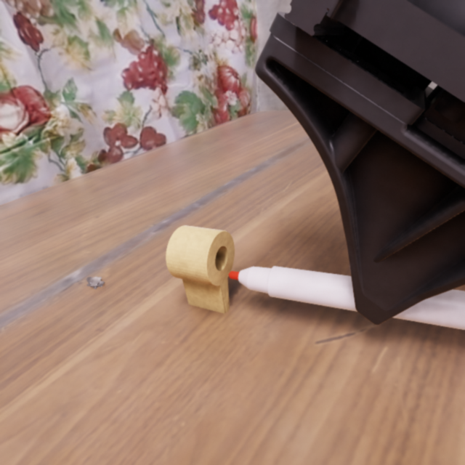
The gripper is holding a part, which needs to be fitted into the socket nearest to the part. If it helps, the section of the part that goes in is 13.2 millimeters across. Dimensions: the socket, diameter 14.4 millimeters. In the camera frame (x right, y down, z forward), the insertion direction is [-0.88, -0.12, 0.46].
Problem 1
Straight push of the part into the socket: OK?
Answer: No. Tilt the part's rear end 2.1 degrees down in the image, pivoting on its leading end. Move the part 8.2 mm up in the image and 5.1 mm towards the camera. Then push it straight in.

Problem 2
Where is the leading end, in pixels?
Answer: x=228, y=274

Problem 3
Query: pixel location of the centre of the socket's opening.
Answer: x=221, y=258

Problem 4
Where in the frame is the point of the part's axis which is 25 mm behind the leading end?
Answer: x=268, y=280

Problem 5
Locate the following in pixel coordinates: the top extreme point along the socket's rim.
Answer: x=224, y=246

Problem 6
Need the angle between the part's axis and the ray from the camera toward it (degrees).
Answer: 63.9

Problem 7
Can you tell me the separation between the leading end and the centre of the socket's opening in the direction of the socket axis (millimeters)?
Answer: 3.3

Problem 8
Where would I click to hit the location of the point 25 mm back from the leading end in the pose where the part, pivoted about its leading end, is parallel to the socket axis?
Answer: x=268, y=282

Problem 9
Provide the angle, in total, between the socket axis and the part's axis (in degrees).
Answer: 2.3
